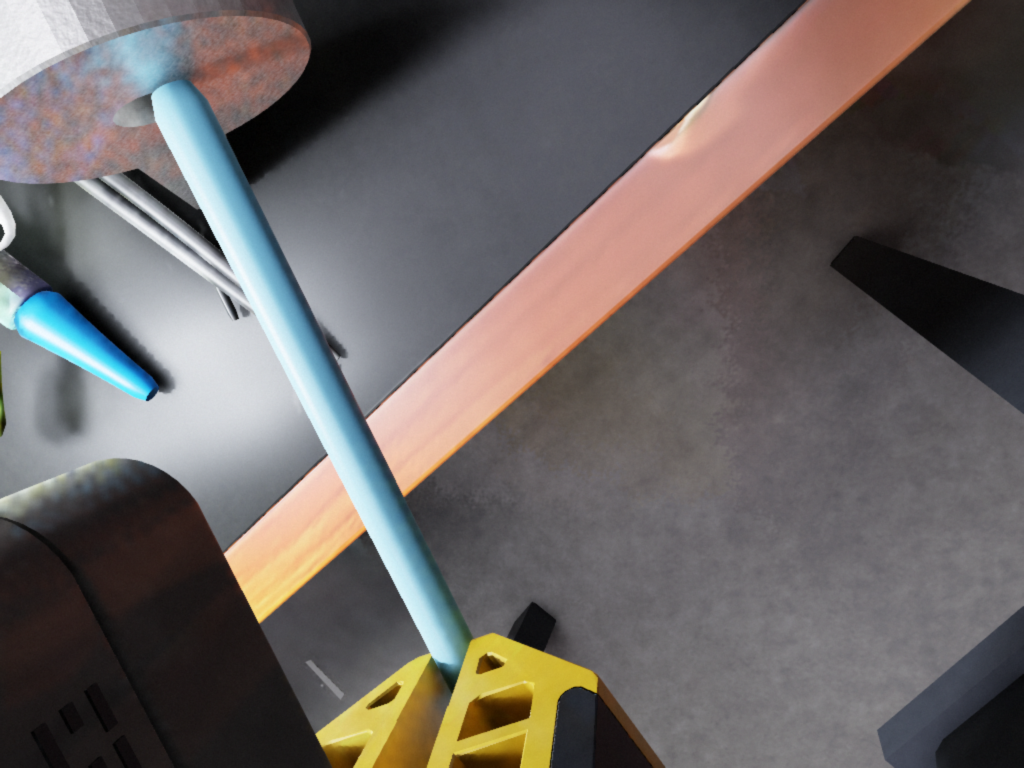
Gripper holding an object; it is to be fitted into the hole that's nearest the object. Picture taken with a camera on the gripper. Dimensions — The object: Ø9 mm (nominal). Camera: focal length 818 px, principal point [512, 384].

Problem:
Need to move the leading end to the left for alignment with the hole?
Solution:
Yes
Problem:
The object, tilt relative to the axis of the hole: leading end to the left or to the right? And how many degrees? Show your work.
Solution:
Leading end at [171, 90]
50 mm back along its center line: [310, 363]
If it were straight, that would be at [306, 365]
The difference has a component of 4.3 px to the right
At about 5.99 px/mm, that's 4.3 / 5.99 = 0.7 mm
Its tail end leans asin(0.7 / 50) = 1° that way, so its leading end points to the left
Final answer: Left, 1 degree
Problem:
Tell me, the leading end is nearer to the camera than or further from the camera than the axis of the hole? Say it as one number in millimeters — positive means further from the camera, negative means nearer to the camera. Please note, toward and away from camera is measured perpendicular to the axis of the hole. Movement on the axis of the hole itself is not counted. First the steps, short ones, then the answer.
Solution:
Leading end at [171, 90], hole at [152, 108]
Gap along the axis ≈ 0.9 mm
Pushed straight in, it lands at [169, 85]
Its miss has a component of 16.4 px nearer to the camera
Scale that way ≈ 2.28 px/mm
Offset = 16.4 / 2.28 = 7.2 mm
Final answer: -7.2
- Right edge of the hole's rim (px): [190, 94]
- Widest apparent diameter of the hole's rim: 81 px
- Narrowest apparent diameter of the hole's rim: 29 px
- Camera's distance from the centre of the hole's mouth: 16.1 cm
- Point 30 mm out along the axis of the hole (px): [231, 268]
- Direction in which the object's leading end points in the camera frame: [-0.43, -0.90, -0.10]
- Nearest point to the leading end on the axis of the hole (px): [155, 113]
